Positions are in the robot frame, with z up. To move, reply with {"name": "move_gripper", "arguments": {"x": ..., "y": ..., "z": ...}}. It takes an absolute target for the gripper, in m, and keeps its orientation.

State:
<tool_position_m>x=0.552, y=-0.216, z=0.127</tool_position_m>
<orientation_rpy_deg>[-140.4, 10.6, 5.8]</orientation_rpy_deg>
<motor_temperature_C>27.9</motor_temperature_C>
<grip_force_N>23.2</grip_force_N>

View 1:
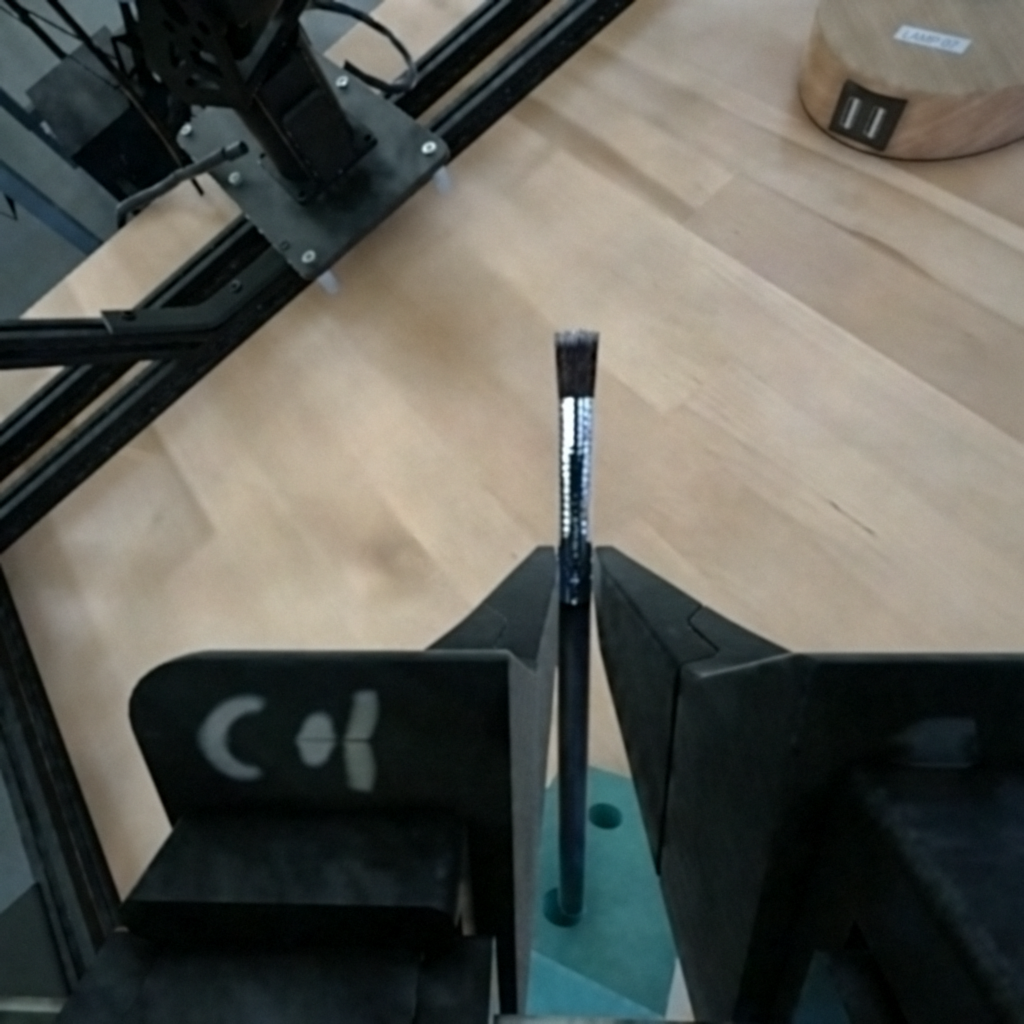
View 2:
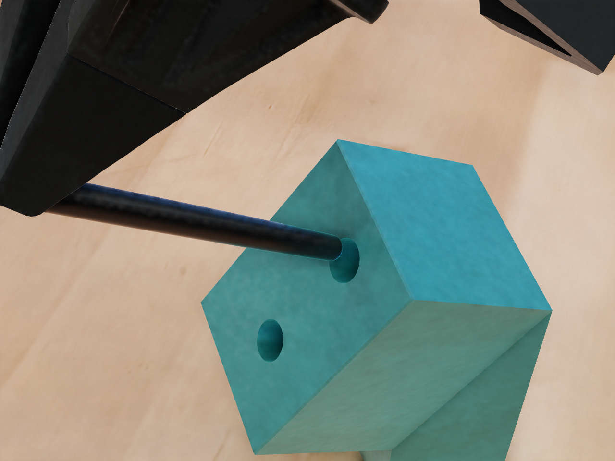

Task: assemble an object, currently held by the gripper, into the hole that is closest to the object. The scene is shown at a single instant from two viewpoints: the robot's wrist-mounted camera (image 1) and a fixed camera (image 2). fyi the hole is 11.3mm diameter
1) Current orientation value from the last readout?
[-140.4, 10.6, 5.8]
